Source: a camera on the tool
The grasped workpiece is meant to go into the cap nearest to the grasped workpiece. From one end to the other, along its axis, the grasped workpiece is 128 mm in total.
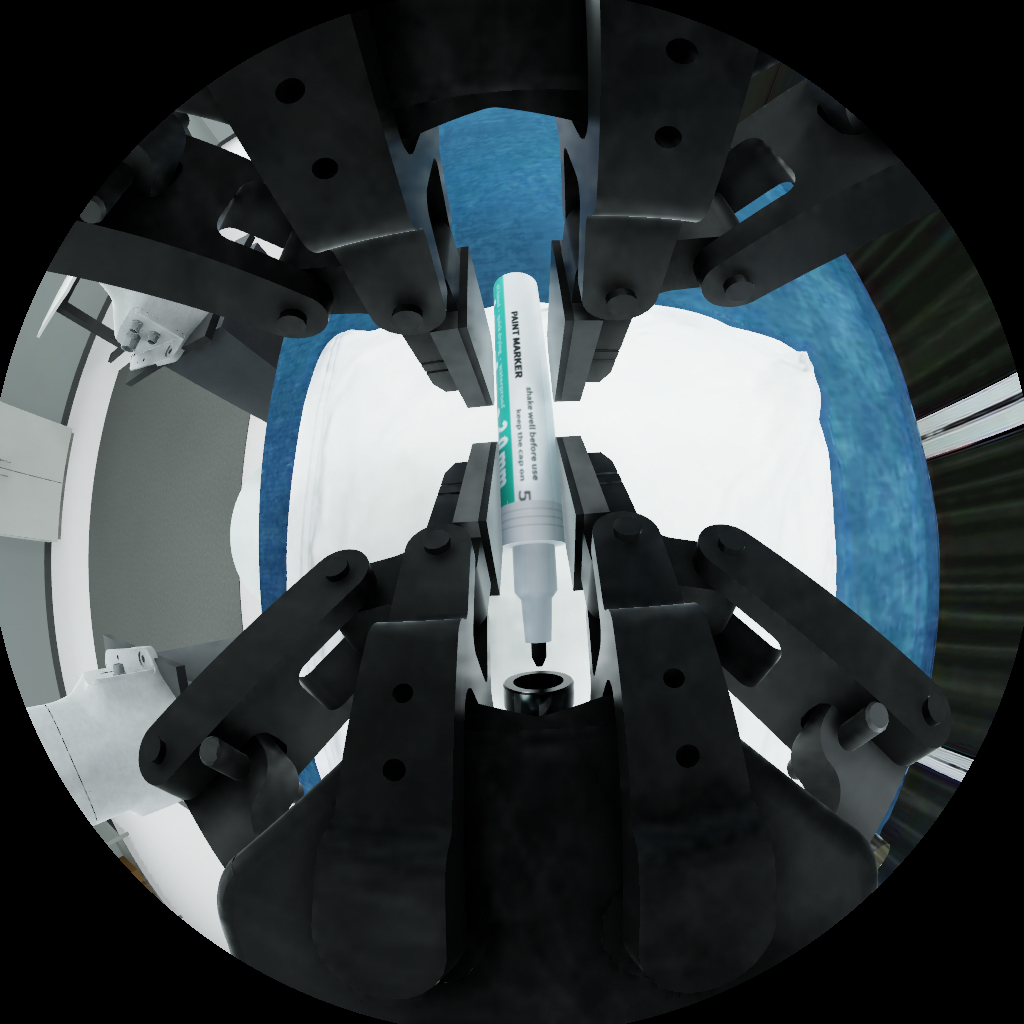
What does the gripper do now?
Tilt the grasped workpiece's tail end 6 degrees toward the viewer, pivoting on its leading end. Shift the grasped workpiece 9.7 mm toward the viewer. Then push it straight in.
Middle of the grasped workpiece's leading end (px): (539, 666)
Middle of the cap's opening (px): (538, 681)
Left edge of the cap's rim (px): (513, 681)
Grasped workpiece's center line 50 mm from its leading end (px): (529, 478)
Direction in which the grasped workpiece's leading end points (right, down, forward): [0.05, 0.97, -0.24]
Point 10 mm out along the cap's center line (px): (536, 640)
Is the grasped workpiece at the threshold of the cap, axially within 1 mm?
Yes
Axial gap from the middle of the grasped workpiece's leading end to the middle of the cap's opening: 0.6 mm
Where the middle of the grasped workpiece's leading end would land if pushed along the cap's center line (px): (539, 668)
